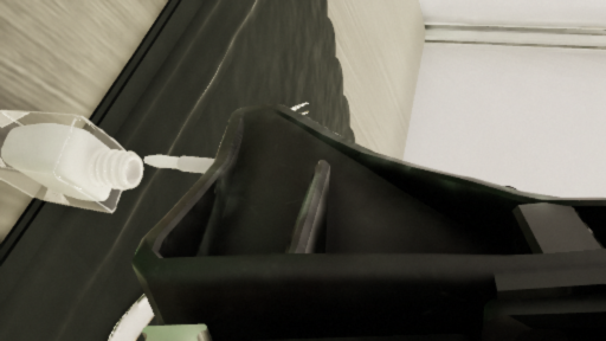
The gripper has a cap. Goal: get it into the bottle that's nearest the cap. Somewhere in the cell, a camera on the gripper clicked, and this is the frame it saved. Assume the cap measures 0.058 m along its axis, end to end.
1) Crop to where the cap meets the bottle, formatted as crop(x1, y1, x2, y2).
crop(100, 100, 230, 230)
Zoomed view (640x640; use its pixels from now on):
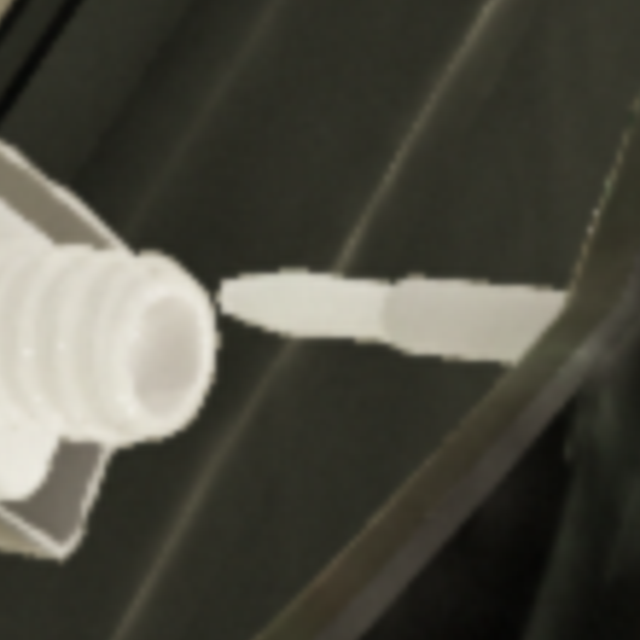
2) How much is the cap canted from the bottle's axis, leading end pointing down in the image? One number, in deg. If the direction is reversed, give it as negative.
1.0
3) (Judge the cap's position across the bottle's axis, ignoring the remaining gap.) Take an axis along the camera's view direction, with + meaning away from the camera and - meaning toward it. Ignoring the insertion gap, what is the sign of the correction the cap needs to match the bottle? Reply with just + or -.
+
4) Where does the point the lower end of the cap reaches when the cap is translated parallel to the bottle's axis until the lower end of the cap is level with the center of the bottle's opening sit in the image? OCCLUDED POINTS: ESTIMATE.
(157, 288)
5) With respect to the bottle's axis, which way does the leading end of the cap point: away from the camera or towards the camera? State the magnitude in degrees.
Away, 0.3 degrees
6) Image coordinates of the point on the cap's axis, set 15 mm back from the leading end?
(450, 318)
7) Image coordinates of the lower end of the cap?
(230, 296)
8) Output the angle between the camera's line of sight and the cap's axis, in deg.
55.4 degrees
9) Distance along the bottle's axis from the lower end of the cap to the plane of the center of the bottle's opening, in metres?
0.0052 m
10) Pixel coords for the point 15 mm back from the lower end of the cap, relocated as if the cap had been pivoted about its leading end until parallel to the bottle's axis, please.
(450, 323)
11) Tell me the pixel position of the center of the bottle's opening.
(169, 354)
